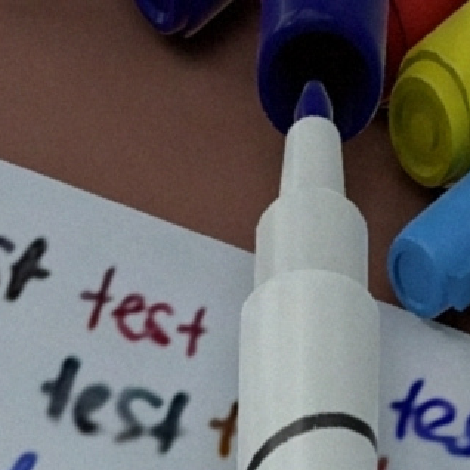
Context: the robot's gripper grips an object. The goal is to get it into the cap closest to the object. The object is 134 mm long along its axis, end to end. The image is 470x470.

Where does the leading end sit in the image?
[314, 83]

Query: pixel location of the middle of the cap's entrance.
[318, 90]

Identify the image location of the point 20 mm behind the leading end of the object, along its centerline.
[311, 258]

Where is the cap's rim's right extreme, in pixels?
[371, 95]

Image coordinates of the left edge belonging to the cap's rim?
[266, 84]

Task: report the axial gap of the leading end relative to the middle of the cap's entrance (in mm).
9

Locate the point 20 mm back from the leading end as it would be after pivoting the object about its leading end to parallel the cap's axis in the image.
[300, 254]

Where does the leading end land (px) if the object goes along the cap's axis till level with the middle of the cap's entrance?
[320, 3]

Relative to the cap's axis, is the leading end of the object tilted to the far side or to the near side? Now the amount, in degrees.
1° to the near side

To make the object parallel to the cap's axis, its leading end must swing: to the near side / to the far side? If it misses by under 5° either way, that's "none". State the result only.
none

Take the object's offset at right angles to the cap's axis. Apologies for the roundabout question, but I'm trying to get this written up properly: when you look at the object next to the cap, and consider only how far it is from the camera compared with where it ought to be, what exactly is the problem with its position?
It's too close to the camera

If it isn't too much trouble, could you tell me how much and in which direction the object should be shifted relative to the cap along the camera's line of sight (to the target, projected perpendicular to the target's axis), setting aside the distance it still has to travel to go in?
10 mm away from the camera

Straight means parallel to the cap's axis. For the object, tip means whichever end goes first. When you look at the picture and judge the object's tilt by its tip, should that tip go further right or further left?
The tip should go further right.

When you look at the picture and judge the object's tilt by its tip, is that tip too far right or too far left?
The tip is too far left.
